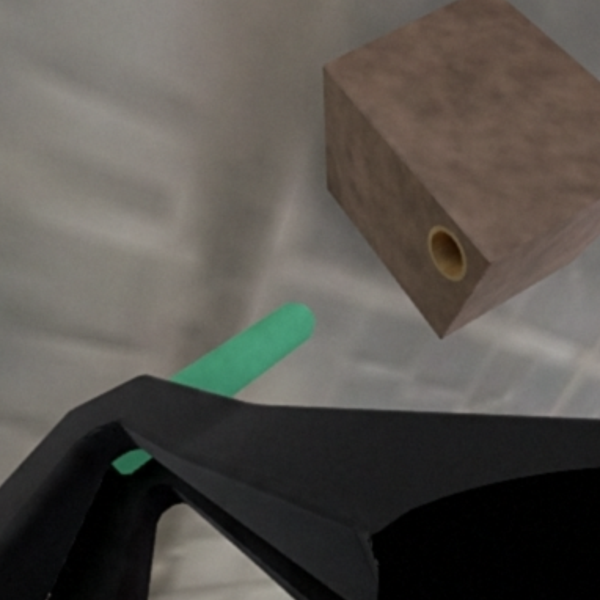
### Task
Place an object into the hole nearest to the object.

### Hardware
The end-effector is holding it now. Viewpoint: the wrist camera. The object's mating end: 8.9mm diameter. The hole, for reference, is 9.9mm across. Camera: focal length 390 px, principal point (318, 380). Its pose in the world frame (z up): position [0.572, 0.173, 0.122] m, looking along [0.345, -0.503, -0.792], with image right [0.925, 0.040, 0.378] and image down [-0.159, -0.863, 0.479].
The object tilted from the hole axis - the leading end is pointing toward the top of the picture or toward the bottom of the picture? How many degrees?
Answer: up, 5°
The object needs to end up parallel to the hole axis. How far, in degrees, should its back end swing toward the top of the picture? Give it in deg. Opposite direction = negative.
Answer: +5
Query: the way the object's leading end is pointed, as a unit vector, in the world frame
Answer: [0.89, 0.32, -0.33]
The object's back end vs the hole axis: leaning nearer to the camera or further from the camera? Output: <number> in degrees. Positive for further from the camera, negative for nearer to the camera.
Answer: -19
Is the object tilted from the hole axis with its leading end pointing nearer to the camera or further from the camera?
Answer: further
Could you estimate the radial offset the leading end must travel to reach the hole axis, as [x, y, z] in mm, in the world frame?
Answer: [0.1, -0.3, 5.9]
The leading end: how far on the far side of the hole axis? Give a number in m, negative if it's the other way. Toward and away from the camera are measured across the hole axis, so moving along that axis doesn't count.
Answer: +0.0050
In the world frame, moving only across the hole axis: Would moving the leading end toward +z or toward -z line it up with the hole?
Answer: +z
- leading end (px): (306, 315)
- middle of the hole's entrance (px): (446, 254)
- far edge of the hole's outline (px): (435, 259)
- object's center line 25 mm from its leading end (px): (207, 384)
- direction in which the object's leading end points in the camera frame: [0.71, -0.57, 0.40]
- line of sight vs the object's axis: 62°
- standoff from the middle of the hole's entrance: 0.0308 m
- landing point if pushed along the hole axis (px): (428, 246)
